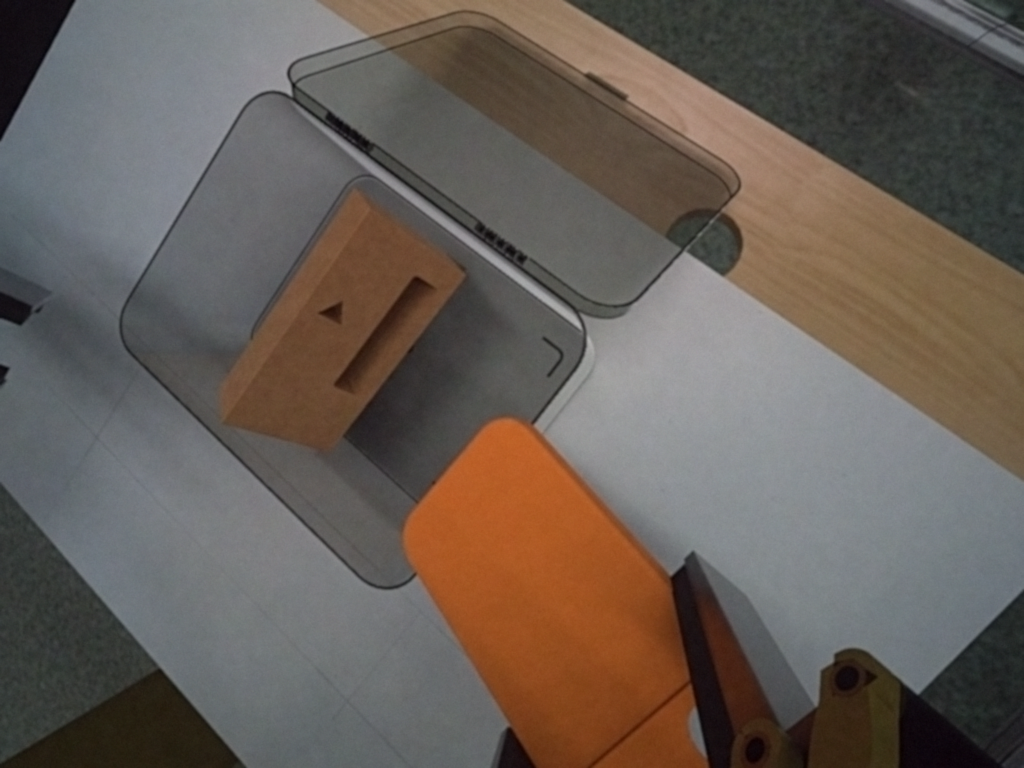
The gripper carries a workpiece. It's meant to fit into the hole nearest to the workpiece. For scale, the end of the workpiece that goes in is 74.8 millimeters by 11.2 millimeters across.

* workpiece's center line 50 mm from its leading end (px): (528, 572)
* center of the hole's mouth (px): (384, 338)

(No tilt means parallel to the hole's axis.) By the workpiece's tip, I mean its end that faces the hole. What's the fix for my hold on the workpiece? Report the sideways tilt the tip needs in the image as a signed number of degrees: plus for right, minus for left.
8.9°

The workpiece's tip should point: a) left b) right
b
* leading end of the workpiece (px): (452, 470)
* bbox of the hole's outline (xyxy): [332, 274, 438, 395]

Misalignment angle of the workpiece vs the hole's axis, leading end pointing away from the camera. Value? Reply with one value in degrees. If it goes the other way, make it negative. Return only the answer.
-14.3

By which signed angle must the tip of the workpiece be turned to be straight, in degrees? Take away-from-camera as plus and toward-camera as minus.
+14.3°
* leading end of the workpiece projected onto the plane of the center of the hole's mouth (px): (385, 337)
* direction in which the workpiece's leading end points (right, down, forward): [-0.60, -0.65, 0.46]
